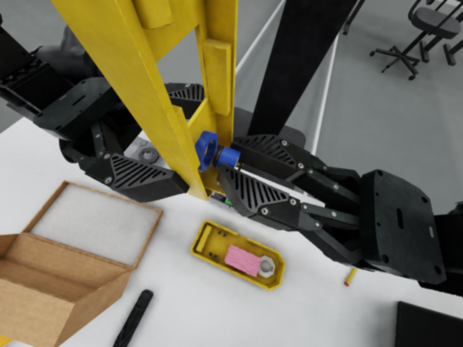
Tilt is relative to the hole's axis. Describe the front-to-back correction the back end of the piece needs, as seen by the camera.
Leaning toward the camera
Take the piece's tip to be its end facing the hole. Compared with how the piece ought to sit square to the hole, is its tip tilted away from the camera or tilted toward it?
Toward it
